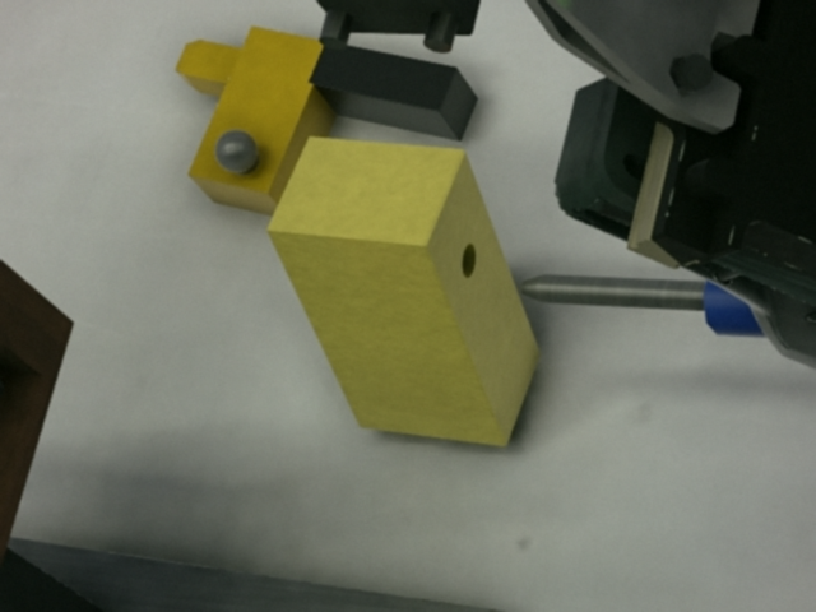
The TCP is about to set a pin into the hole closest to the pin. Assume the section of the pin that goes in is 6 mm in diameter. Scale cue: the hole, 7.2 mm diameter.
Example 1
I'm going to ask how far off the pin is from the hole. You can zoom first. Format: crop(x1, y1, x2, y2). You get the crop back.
crop(370, 120, 660, 410)
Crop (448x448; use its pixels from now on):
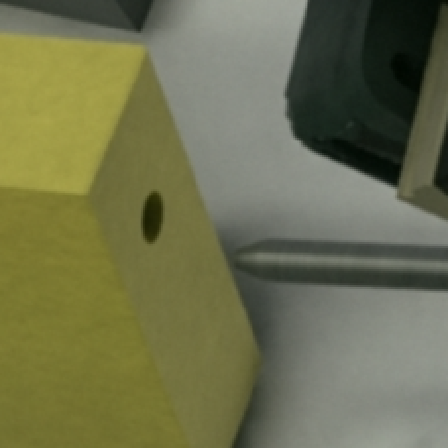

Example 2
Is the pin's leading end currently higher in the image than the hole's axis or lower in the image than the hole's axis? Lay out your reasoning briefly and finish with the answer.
Leading end at (236, 258), hole at (152, 217)
Gap along the axis ≈ 13.6 mm
Pushed straight in, it lands at (142, 248)
Its miss has a component of 32.5 px toward the bottom of the picture
Scale that way ≈ 7.41 px/mm
Offset = 32.5 / 7.41 = 4.4 mm
=> lower

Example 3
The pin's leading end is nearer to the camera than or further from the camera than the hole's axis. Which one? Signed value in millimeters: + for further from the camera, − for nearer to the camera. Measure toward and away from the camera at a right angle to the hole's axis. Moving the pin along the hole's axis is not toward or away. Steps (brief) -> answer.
Leading end at (236, 258), hole at (152, 217)
Gap along the axis ≈ 13.6 mm
Pushed straight in, it lands at (142, 248)
Its miss has a component of 7.1 px nearer to the camera
Scale that way ≈ 2.84 px/mm
Offset = 7.1 / 2.84 = 2.5 mm
=> -2.5

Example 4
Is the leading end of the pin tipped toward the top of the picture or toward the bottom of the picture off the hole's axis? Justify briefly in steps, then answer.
Leading end at (236, 258)
20 mm back along its center line: (371, 264)
If it were straight, that would be at (377, 273)
The difference has a component of 7.8 px toward the top of the picture
At about 7.63 px/mm, that's 7.8 / 7.63 = 1.0 mm
Its back end leans asin(1.0 / 20) = 3° that way, so its leading end points toward the bottom of the picture
=> down

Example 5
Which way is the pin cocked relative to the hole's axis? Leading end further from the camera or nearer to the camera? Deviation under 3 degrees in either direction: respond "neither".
further

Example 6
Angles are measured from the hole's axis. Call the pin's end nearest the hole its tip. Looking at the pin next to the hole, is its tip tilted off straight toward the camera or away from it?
Its tip is tilted off away from the camera.

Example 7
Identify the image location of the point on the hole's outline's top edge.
(155, 190)

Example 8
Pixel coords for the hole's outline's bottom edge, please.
(150, 243)

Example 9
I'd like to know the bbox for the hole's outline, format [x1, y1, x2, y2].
[142, 190, 163, 243]

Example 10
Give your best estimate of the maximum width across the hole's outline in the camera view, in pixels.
54

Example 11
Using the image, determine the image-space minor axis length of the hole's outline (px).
20

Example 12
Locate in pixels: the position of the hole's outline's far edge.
(163, 218)
